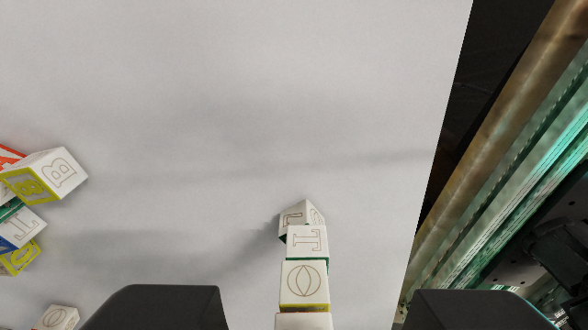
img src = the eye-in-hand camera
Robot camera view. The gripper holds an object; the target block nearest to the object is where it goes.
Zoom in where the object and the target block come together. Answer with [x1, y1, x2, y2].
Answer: [250, 230, 350, 330]
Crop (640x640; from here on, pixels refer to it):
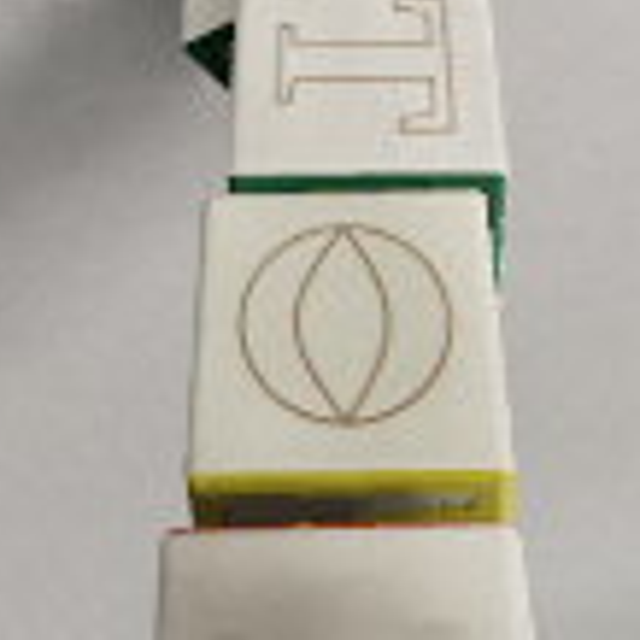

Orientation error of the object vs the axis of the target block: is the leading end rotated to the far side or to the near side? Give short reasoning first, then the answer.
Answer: If it were straight, the object would be seen about 65° from end-on
It's seen about 74° from end-on
Its tail end leans 74 - 65 = 9° to the far side, so its leading end points to the near side
So: Near side

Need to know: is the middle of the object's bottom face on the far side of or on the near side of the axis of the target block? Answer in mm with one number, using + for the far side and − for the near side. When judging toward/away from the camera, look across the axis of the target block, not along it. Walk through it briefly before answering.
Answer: Leading end at (355, 578), target block at (352, 561)
Gap along the axis ≈ 5.0 mm
Pushed straight on, it lands at (354, 520)
Its miss has a component of 40.8 px to the near side
Scale that way ≈ 5.53 px/mm
Offset = 40.8 / 5.53 = 7.4 mm
So: -7.4

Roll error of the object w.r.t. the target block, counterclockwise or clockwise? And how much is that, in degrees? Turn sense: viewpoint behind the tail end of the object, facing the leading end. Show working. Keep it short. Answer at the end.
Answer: Across its leading end, its midline runs from (189, 582) to (525, 574)
Matched to the target block, that would run from (187, 577) to (525, 579)
So it's rolled about 5° counterclockwise
So: Counterclockwise, 5°
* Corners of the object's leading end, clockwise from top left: (157, 523), (518, 514), (531, 626), (217, 632)
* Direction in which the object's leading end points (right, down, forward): [0.02, -0.67, 0.74]
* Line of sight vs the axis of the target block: 64°
